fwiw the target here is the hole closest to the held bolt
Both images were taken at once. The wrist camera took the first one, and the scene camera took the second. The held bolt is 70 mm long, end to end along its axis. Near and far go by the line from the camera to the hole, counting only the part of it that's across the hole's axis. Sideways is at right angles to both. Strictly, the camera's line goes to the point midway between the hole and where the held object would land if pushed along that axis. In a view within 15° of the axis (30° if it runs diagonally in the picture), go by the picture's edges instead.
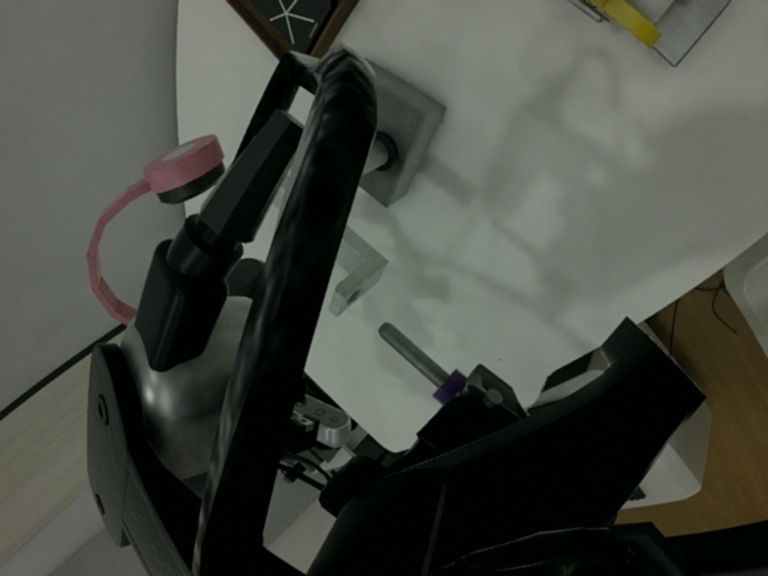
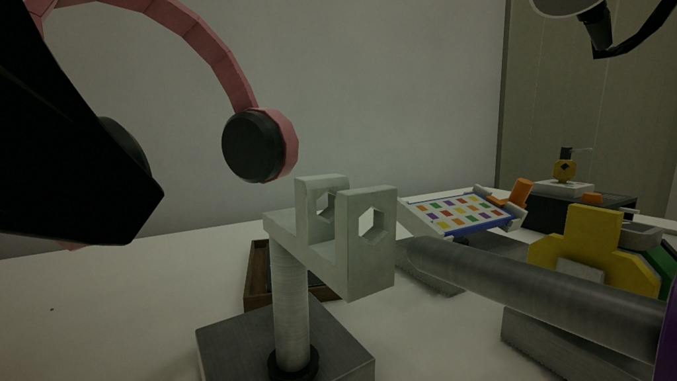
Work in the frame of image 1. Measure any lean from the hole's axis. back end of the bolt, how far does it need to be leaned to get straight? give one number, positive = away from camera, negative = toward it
+5°
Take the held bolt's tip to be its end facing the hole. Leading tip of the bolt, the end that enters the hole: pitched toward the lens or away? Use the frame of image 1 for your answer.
Away
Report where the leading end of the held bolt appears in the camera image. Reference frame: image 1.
(381, 326)
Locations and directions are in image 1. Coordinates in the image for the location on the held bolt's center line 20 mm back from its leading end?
(414, 355)
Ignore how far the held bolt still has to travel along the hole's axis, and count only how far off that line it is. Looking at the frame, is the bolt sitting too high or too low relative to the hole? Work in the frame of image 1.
Too low
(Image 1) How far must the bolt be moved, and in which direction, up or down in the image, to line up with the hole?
1.8 mm up
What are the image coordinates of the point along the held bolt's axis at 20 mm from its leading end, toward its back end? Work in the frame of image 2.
(507, 281)
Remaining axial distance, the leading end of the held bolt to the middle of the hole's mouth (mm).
18.4 mm
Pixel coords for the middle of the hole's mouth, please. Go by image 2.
(373, 225)
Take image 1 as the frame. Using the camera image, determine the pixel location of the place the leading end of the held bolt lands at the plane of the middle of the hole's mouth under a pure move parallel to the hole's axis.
(352, 300)
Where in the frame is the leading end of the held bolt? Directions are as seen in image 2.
(413, 249)
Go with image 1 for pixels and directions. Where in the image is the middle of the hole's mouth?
(354, 296)
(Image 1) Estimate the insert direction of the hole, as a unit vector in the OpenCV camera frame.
[-0.74, -0.66, 0.17]
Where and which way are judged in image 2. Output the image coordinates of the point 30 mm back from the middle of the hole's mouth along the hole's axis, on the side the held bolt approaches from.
(469, 265)
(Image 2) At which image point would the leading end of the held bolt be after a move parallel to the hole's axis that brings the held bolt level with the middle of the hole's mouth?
(364, 227)
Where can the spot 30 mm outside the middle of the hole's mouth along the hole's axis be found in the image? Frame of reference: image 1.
(402, 340)
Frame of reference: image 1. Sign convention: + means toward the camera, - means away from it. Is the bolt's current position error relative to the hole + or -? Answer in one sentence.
The error is -.
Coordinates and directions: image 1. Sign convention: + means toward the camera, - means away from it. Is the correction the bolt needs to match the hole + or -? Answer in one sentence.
The correction is +.
